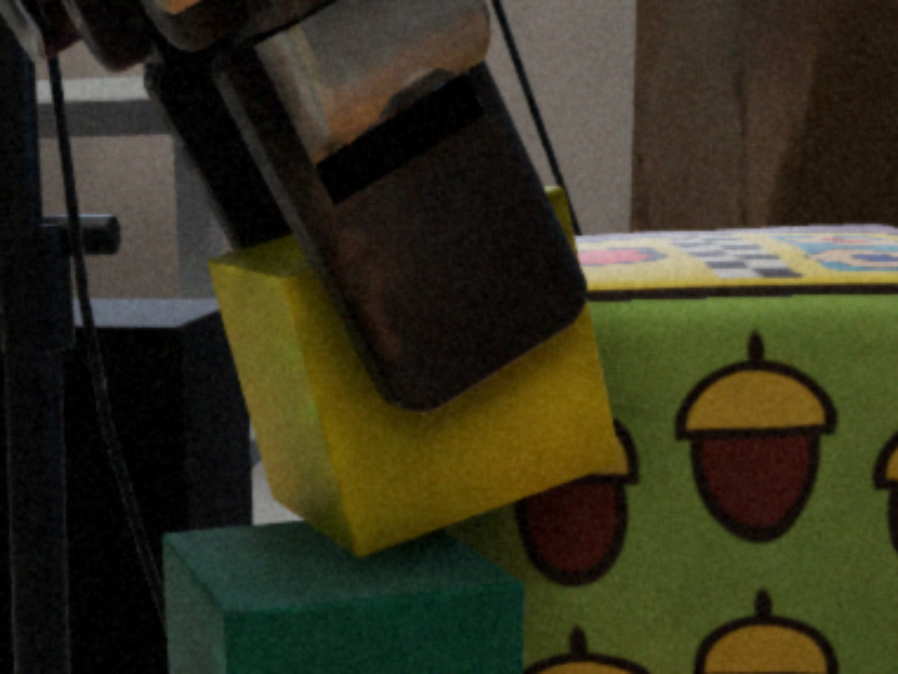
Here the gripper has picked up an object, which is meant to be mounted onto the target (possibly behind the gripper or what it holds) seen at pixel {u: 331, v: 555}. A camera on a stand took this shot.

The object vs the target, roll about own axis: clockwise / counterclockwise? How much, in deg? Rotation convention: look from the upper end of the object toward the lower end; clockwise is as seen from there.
counterclockwise, 2°

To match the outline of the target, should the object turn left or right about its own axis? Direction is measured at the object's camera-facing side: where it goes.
left

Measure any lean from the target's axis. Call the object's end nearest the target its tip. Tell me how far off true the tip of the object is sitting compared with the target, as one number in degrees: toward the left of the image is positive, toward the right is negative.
-13°

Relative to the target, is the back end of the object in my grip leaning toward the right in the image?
No

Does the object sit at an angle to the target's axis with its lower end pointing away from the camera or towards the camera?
away

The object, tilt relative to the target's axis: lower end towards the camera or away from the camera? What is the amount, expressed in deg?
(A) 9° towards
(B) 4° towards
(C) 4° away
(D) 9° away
C

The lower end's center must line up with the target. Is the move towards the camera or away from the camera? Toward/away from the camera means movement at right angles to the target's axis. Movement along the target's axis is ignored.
towards

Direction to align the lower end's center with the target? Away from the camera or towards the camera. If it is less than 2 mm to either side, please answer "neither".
towards

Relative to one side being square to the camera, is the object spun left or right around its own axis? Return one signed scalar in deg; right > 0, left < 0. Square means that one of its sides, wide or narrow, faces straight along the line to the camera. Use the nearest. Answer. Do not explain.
+19

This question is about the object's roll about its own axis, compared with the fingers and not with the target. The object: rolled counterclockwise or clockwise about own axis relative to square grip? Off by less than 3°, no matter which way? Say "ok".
ok
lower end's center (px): (435, 481)
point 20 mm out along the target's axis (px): (326, 357)
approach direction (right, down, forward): [0.03, 0.97, 0.25]
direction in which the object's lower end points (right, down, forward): [0.26, 0.92, 0.29]
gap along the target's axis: 4 mm
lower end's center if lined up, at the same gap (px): (330, 518)
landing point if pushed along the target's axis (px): (435, 515)
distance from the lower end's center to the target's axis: 19 mm
